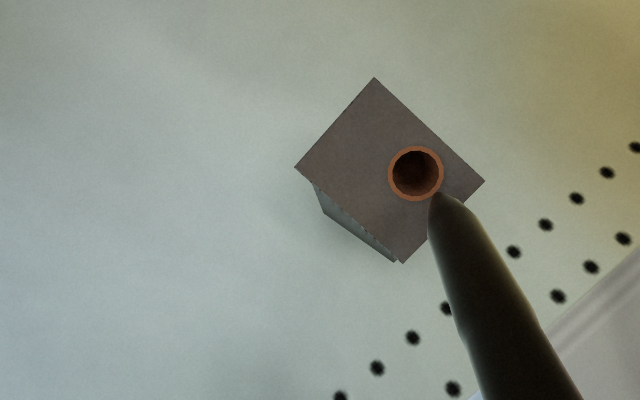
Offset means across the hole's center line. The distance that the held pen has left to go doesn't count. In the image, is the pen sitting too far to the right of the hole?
Yes

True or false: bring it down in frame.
False

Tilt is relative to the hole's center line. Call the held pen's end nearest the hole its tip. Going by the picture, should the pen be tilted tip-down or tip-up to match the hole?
tip-down

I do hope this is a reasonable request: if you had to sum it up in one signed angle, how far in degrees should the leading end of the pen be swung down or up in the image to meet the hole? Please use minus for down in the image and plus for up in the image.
-12°

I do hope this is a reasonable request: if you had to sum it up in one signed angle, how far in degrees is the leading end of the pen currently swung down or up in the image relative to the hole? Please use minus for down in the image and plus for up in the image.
+12°
